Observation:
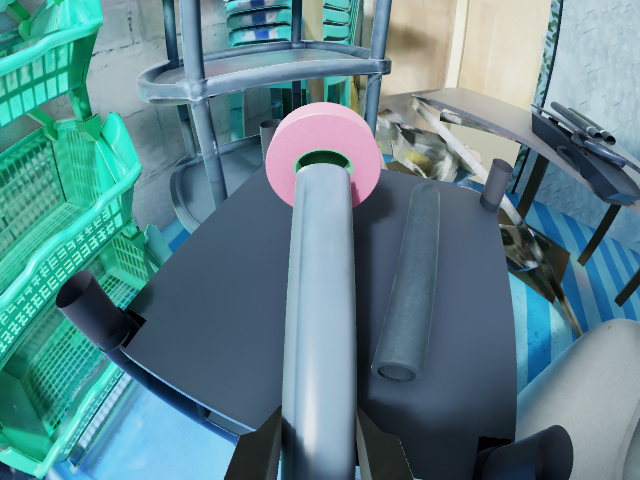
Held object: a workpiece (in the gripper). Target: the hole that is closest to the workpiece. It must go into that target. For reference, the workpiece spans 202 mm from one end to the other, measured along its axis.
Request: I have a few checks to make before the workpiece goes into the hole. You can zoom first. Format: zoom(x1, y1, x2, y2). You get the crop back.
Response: zoom(170, 70, 480, 380)
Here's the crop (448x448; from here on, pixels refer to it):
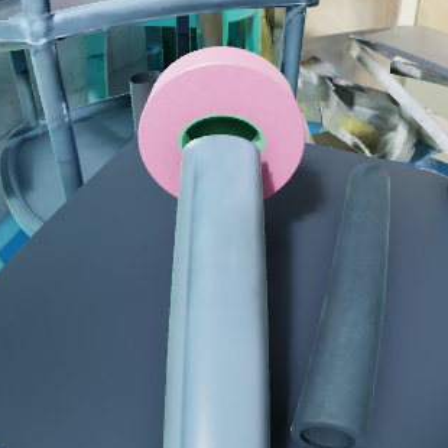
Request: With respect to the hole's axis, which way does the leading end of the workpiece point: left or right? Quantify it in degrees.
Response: 0 deg
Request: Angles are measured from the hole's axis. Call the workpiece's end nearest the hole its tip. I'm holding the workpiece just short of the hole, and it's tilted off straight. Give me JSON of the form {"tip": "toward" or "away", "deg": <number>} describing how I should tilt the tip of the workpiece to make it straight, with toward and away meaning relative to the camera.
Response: {"tip": "away", "deg": 19}
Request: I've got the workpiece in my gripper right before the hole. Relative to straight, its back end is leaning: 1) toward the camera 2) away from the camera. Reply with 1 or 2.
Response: 2
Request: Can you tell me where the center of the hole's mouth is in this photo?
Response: (221, 143)
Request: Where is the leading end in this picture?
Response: (221, 154)
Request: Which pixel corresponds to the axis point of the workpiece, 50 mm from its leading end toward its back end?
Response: (219, 258)
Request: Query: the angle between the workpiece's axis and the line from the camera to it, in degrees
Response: 48 deg
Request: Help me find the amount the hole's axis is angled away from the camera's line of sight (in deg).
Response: 28 deg
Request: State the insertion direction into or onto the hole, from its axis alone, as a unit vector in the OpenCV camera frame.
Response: [0.01, -0.67, 0.74]
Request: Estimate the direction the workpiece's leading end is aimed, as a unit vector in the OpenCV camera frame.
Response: [0.02, -0.87, 0.49]
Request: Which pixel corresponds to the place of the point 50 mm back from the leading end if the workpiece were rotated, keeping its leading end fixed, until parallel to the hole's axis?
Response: (220, 228)
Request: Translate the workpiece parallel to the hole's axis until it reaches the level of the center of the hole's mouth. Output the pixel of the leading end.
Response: (221, 146)
